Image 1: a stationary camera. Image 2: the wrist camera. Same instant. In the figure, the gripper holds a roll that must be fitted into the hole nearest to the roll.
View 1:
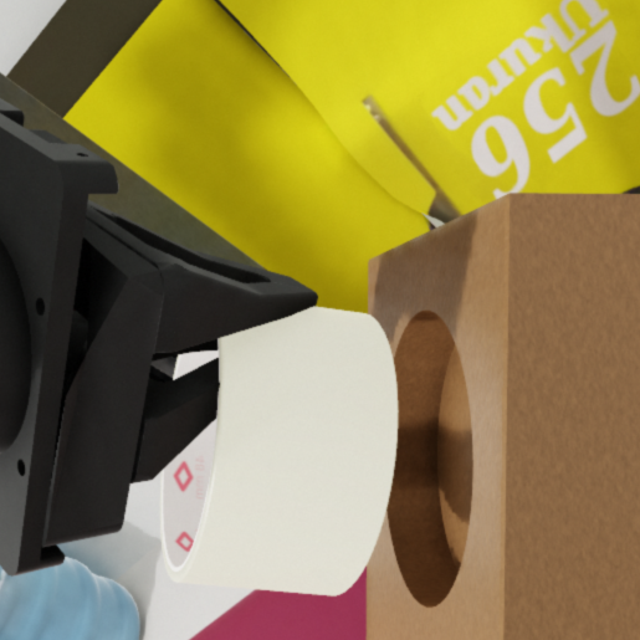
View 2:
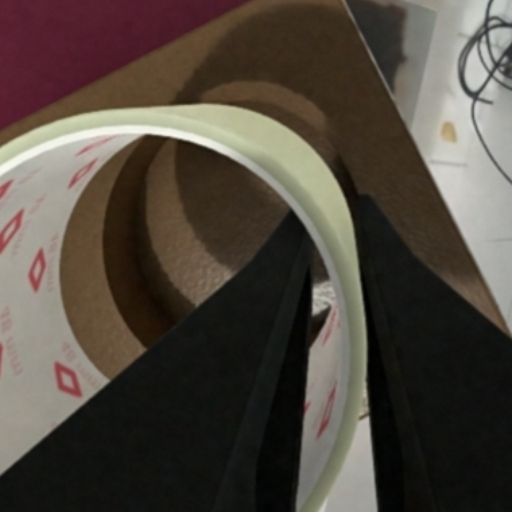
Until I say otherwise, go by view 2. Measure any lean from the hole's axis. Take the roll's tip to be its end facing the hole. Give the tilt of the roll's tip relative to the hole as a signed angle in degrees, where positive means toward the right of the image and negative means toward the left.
-9.0°
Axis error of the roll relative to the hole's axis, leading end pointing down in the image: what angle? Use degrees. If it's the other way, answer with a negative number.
-2.0
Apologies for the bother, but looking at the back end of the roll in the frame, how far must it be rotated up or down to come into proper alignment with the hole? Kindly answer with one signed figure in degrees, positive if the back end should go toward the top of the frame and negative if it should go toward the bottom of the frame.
+2.0°
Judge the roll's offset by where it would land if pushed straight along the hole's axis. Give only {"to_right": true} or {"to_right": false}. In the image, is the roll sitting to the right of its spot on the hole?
{"to_right": true}
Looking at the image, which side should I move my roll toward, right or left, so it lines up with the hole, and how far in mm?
Left, 2.0 mm
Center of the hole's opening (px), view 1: (422, 458)
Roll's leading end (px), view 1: (343, 454)
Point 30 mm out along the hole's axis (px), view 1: (324, 459)
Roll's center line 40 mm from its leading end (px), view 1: (214, 439)
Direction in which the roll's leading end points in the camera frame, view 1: [0.98, 0.11, 0.18]
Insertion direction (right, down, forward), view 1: [1.00, -0.01, 0.07]
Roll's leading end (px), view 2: (201, 259)
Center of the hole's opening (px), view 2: (229, 234)
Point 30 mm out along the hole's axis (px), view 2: (185, 264)
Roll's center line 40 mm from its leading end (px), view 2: (139, 334)
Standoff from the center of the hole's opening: 24.6 mm
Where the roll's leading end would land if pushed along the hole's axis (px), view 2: (235, 235)
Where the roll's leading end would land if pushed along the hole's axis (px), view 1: (423, 453)
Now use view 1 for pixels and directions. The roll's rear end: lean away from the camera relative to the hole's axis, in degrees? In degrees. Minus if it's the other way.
-6.3
